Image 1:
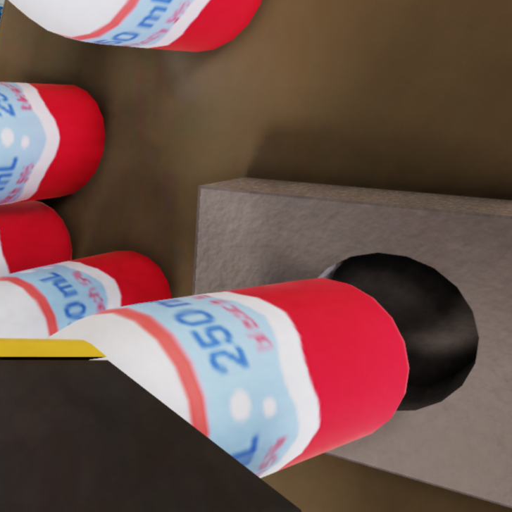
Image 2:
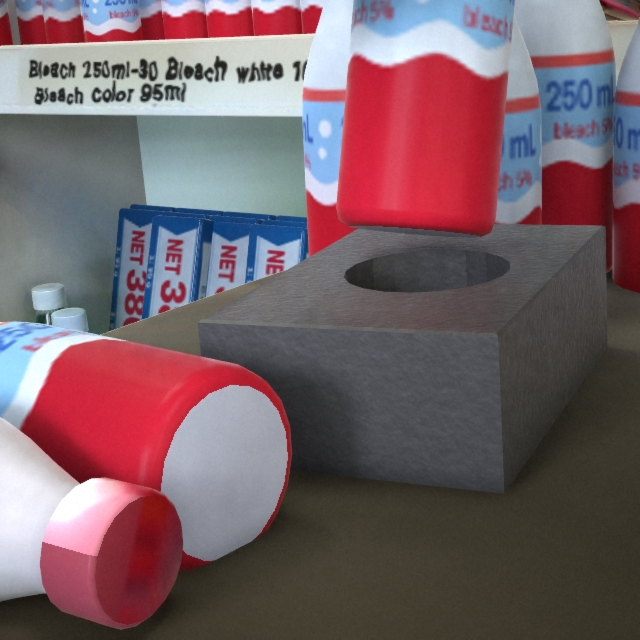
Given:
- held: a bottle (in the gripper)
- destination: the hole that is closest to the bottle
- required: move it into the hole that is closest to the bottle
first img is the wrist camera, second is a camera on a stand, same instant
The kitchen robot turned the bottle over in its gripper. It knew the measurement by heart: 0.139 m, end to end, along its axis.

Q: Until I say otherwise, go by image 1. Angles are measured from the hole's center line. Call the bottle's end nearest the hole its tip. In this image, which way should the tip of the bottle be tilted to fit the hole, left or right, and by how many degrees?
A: Left, 16 degrees
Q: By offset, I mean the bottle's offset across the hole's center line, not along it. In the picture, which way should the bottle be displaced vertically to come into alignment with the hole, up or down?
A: Up
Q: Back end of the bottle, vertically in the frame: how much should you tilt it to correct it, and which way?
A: 3°, down
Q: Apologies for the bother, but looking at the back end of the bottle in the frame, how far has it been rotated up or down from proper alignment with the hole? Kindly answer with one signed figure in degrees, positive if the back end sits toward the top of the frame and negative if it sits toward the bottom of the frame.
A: +3°
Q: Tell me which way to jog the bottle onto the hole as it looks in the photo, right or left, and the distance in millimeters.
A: Right, 10.8 millimeters
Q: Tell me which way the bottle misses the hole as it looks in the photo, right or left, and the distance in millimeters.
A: Left, 10.8 millimeters
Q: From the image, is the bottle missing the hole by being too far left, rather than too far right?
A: Yes
